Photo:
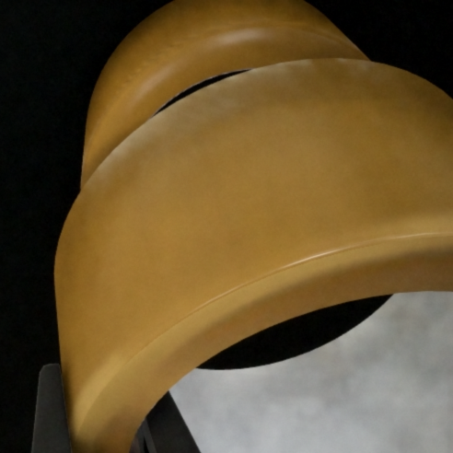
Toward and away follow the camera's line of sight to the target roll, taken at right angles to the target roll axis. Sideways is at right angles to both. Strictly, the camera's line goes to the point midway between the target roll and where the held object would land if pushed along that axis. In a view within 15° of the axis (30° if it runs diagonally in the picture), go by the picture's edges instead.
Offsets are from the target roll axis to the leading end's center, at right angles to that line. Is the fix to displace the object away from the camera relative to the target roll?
Yes

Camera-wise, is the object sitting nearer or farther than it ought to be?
nearer

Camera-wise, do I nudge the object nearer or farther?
farther

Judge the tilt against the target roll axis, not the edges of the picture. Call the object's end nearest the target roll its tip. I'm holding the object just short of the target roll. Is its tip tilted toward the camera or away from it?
Toward the camera.

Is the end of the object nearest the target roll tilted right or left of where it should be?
left

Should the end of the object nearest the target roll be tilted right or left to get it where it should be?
right

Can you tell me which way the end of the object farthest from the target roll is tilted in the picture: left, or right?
Right
